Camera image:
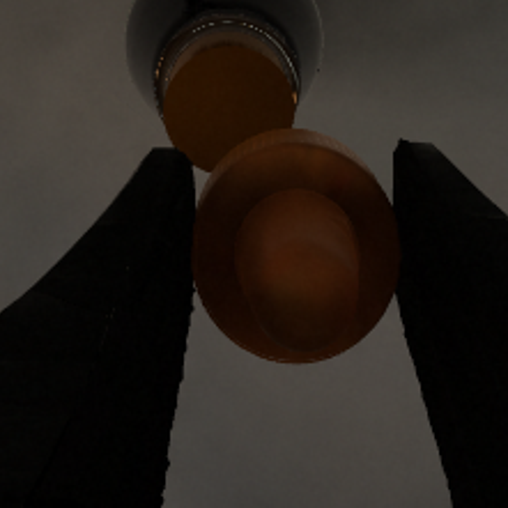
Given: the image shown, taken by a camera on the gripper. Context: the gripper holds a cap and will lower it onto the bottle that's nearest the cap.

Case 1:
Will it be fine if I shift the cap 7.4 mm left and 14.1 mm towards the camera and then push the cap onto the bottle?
No. Swing the cap's rear end 14 degrees away from the camera, pivoting on its leading end. Then make that move, and push it straight on.
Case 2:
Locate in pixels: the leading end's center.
x=291, y=226
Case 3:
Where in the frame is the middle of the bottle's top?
x=229, y=111
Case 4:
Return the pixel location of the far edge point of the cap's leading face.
x=308, y=327
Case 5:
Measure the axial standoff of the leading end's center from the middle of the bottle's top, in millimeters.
23.2
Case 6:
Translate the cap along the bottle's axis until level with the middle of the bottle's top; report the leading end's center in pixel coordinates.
x=279, y=174
